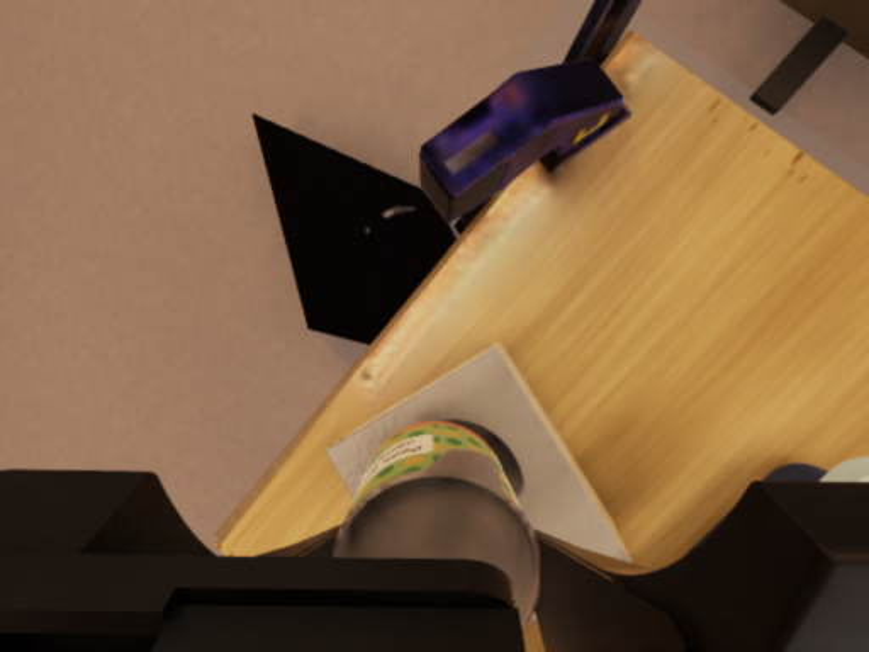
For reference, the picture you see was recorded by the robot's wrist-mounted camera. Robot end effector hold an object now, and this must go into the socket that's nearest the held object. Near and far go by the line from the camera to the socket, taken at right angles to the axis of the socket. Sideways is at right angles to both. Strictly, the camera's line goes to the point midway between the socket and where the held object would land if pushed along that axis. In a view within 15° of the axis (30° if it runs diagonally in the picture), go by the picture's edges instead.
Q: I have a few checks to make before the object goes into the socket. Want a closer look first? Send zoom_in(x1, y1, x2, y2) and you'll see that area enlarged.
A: zoom_in(250, 250, 580, 580)
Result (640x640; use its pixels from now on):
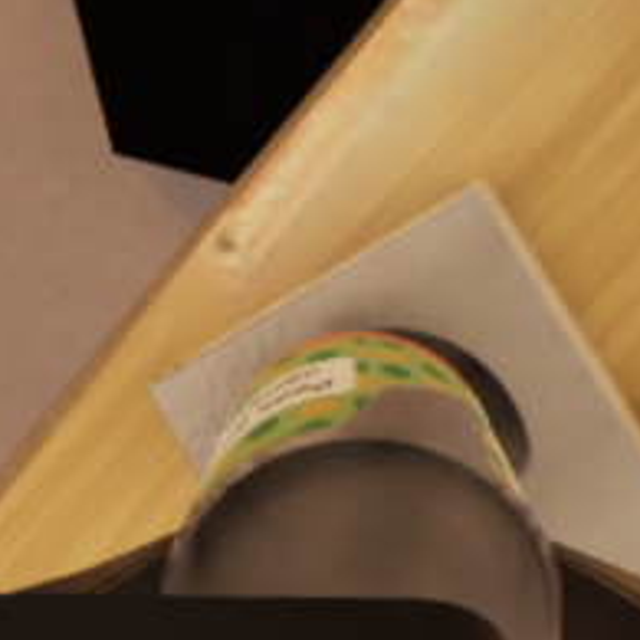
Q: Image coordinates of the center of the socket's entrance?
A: (395, 461)
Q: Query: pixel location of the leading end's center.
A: (357, 466)
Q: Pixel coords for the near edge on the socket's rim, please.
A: (447, 340)
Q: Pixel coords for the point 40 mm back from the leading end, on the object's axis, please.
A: (359, 569)
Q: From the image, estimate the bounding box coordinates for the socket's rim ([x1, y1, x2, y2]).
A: [266, 328, 532, 594]
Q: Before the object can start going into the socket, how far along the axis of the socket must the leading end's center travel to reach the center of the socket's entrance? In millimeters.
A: 15.7 mm
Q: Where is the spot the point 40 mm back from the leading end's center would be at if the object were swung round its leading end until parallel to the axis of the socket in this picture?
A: (315, 554)
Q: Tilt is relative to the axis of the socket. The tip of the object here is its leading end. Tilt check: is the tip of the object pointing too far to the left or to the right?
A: left
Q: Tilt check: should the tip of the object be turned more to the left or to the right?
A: right
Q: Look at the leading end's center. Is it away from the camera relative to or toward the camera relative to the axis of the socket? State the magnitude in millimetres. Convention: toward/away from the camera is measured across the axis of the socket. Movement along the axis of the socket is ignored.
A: toward, 1.9 mm
